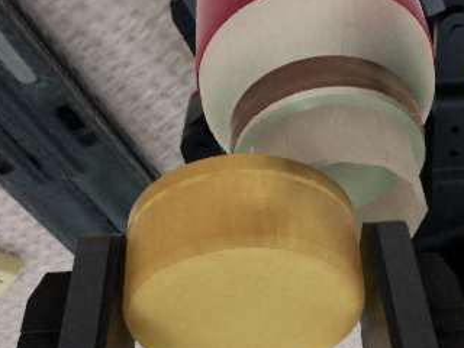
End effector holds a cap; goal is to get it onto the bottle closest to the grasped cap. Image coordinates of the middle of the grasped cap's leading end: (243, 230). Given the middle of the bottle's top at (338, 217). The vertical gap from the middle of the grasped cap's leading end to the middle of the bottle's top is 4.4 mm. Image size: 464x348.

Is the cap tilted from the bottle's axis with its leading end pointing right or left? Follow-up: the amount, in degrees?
Right, 0.4°

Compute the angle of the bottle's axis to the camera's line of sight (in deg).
52.1°

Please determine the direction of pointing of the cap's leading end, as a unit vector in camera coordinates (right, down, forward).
[-0.09, -0.71, 0.70]

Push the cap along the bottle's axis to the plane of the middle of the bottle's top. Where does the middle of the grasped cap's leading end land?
(242, 210)

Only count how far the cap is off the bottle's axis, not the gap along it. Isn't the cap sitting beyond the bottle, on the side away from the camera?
No

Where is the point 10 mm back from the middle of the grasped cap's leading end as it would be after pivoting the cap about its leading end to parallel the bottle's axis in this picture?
(245, 277)

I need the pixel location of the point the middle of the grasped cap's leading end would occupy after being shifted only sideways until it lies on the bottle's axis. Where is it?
(341, 236)

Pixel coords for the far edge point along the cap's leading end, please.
(254, 291)
